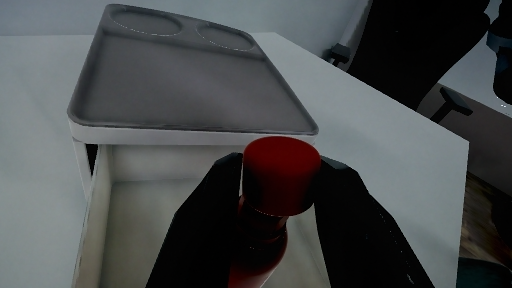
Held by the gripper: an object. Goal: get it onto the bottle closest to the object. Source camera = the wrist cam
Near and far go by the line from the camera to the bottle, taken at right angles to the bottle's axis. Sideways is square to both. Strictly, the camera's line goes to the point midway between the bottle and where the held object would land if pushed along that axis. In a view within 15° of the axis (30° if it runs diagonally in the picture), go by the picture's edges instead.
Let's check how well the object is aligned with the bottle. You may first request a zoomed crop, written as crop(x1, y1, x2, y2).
crop(210, 128, 370, 288)
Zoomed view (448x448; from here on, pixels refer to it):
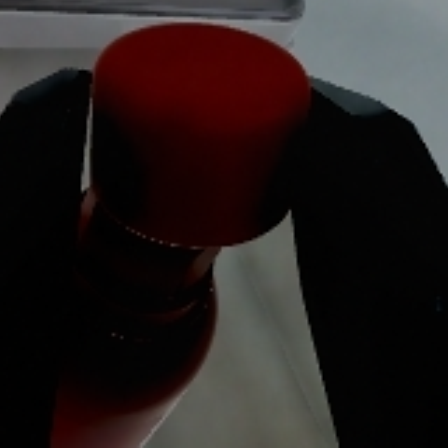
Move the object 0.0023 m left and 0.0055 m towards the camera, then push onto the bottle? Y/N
No. That move goes the wrong way. Swing the object's rear end 19° right and 7° towards the camera, pivoting on its leading end. Shift the object 0.0023 m left and 0.0055 m away from the camera. Then push it straight on.
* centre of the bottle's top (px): (169, 187)
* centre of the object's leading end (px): (190, 179)
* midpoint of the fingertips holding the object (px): (192, 84)
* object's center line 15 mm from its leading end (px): (199, 93)
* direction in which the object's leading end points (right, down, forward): [-0.04, 0.90, 0.43]
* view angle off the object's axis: 54°
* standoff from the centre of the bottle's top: 0.0097 m
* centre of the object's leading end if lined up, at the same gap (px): (189, 149)
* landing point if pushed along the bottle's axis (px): (169, 216)
